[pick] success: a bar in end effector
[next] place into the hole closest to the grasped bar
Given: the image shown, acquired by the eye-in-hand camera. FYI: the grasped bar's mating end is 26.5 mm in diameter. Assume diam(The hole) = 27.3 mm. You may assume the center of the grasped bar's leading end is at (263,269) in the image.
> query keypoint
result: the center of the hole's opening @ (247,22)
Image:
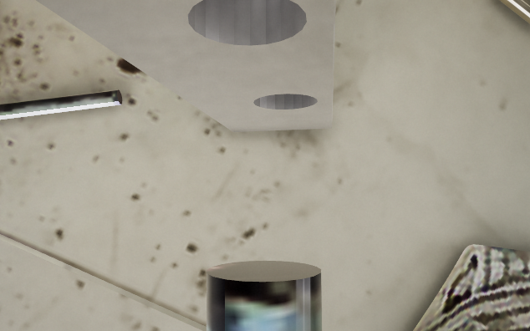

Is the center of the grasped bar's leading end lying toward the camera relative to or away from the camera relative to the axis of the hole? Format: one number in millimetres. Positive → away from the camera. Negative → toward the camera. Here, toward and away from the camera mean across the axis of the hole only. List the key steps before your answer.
Leading end at (263,269), hole at (247,22)
Gap along the axis ≈ 57.8 mm
Pushed straight in, it lands at (261,30)
Its miss has a component of 8.3 px away from the camera
Scale that way ≈ 1.83 px/mm
Offset = 8.3 / 1.83 = 4.5 mm
So: +4.5
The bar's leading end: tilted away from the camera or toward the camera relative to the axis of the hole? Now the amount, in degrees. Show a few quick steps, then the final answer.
If it were straight, the bar would be seen about 100° from end-on
It's seen about 100° from end-on
Its back end leans 100 - 100 = 0°
So: 0°
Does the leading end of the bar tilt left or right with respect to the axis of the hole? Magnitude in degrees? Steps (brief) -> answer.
Leading end at (263,269)
10 mm back along its center line: (264,313)
If it were straight, that would be at (264,313)
The difference has a component of 0.2 px left
At about 4.3 px/mm, that's 0.2 / 4.3 = 0.0 mm
Its back end leans asin(0.0 / 10) = 0° that way
So: 0°
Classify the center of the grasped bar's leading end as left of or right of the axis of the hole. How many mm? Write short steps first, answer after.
Leading end at (263,269), hole at (247,22)
Gap along the axis ≈ 57.8 mm
Pushed straight in, it lands at (261,30)
Its miss has a component of 13.9 px right
Scale that way ≈ 4.17 px/mm
Offset = 13.9 / 4.17 = 3.3 mm
So: right, 3.3 mm
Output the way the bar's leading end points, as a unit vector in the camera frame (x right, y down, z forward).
[-0.01, -1.00, 0.08]
